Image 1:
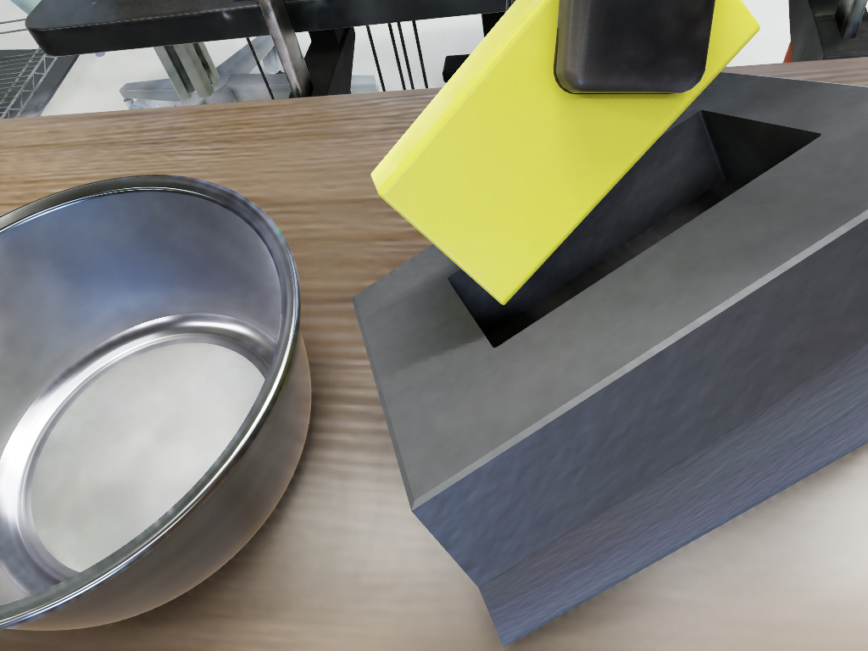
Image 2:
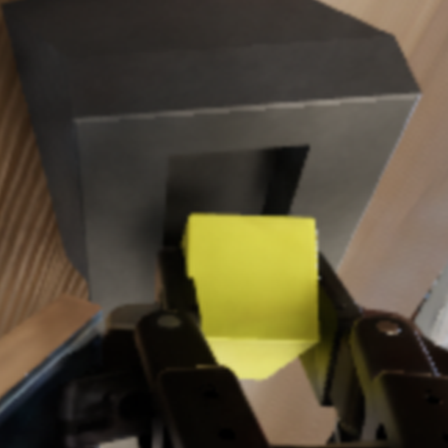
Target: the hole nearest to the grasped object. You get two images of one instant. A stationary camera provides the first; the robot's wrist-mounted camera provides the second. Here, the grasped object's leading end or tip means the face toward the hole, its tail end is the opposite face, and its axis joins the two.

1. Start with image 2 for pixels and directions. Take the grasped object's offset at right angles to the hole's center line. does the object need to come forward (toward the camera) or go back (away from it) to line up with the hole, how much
back, 2 mm

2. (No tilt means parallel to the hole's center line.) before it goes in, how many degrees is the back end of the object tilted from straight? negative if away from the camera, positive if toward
-13°

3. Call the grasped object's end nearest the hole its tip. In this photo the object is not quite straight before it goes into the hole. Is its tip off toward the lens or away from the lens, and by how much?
Toward the lens, 13°

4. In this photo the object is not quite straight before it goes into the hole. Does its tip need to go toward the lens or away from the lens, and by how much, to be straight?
Away from the lens, 13°

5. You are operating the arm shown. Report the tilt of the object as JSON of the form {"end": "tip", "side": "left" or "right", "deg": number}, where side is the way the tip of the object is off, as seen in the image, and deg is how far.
{"end": "tip", "side": "right", "deg": 11}

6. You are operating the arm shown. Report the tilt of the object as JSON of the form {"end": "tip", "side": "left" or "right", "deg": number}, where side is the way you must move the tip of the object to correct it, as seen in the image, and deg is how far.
{"end": "tip", "side": "left", "deg": 11}
